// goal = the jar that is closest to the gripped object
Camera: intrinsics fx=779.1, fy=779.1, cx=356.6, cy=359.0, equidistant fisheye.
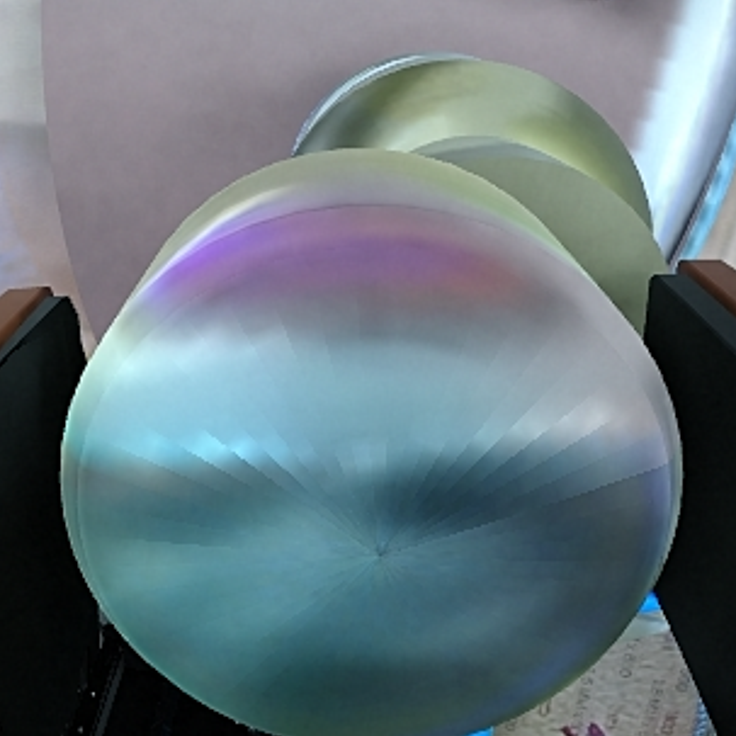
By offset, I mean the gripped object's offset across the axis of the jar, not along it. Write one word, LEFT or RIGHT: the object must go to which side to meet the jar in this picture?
RIGHT
